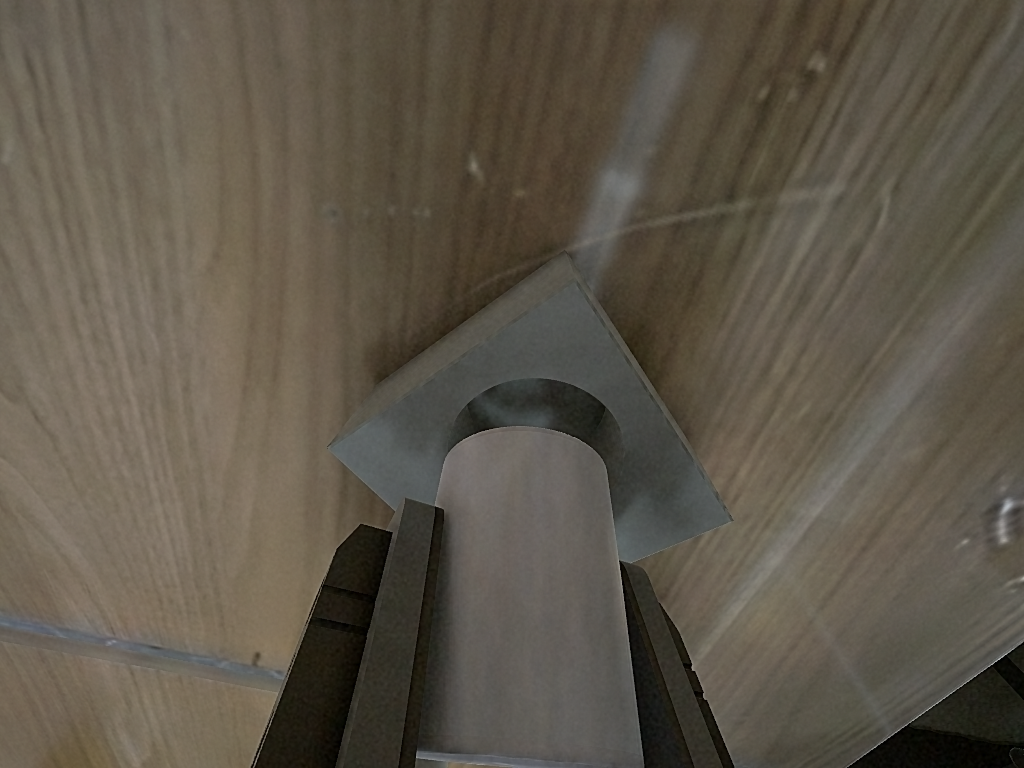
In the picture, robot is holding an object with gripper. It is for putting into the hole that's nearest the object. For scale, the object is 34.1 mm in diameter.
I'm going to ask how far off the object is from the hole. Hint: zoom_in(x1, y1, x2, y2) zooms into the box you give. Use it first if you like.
zoom_in(240, 158, 850, 768)
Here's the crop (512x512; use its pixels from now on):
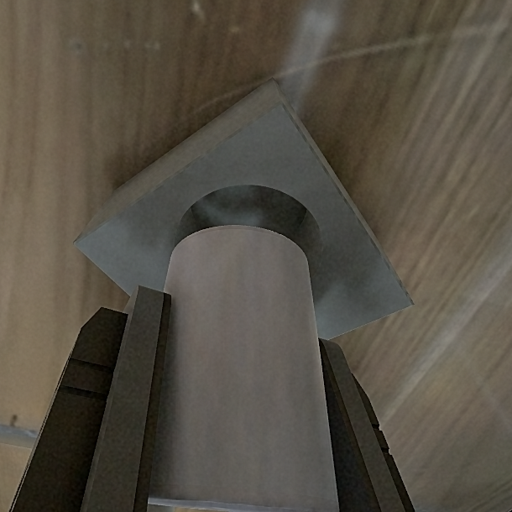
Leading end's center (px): (238, 267)
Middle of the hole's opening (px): (247, 251)
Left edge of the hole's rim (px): (174, 248)
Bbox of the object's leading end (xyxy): [170, 224, 307, 299]
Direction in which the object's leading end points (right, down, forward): [0.06, -0.71, 0.70]
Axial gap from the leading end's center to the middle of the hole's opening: 7 mm
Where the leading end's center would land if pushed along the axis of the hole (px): (239, 249)
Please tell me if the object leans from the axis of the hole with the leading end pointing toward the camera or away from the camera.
Toward
